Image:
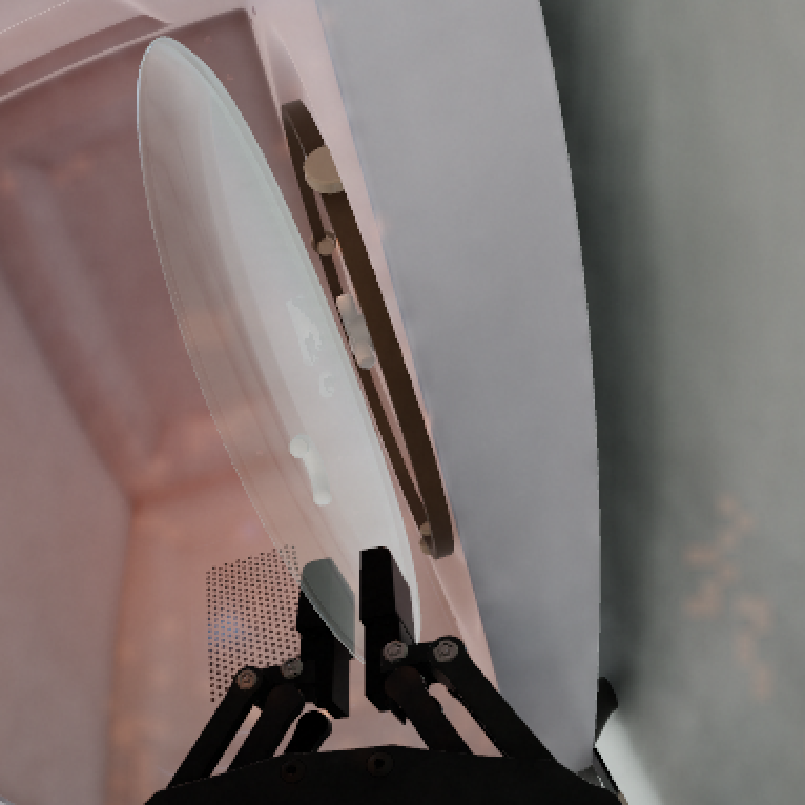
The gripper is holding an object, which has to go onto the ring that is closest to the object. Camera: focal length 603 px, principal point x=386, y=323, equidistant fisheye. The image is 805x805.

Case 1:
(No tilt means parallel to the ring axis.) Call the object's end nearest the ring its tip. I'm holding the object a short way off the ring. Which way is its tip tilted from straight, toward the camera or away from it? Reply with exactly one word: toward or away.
toward

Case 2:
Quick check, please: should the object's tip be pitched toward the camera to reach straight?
No

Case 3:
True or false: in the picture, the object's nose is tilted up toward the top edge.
True

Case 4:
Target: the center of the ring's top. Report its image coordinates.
x=352, y=334

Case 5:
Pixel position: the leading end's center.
x=322, y=342

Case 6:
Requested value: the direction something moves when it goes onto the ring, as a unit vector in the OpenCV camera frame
[0.94, -0.32, 0.10]

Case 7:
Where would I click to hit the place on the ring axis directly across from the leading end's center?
x=323, y=344

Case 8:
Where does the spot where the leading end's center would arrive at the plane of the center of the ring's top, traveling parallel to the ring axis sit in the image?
x=352, y=332

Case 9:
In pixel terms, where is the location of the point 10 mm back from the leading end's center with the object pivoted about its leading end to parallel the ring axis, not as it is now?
x=297, y=351
